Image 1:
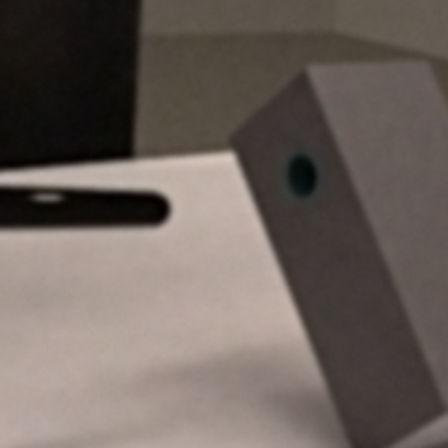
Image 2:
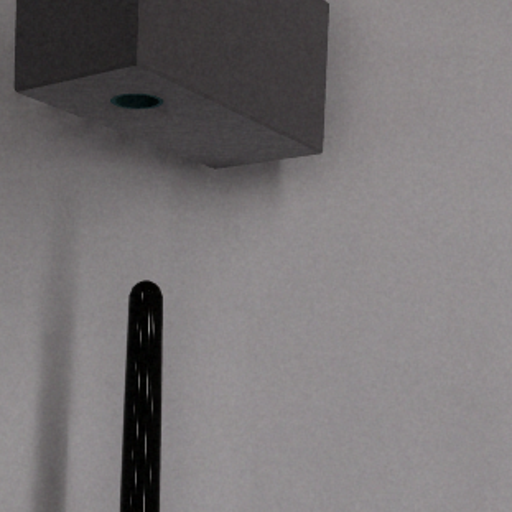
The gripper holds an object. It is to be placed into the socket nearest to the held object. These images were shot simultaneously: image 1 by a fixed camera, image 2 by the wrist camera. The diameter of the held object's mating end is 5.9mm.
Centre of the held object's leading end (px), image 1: (168, 209)
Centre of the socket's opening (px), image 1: (301, 176)
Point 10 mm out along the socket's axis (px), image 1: (252, 181)
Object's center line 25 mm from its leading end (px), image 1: (17, 208)
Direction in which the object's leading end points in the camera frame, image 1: [0.67, -0.02, 0.75]
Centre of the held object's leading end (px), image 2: (146, 281)
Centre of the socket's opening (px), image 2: (136, 101)
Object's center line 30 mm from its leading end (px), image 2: (141, 465)
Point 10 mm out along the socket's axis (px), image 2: (134, 165)
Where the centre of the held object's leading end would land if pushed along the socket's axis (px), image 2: (151, 106)
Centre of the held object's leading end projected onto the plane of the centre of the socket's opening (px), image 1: (311, 193)

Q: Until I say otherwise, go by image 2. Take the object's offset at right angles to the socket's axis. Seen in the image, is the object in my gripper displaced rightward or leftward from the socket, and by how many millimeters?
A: Rightward, 2.4 mm

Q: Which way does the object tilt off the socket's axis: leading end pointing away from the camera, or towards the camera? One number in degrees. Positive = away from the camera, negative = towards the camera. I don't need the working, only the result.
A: +6

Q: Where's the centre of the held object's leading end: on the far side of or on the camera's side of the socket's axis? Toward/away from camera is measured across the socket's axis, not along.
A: Far side
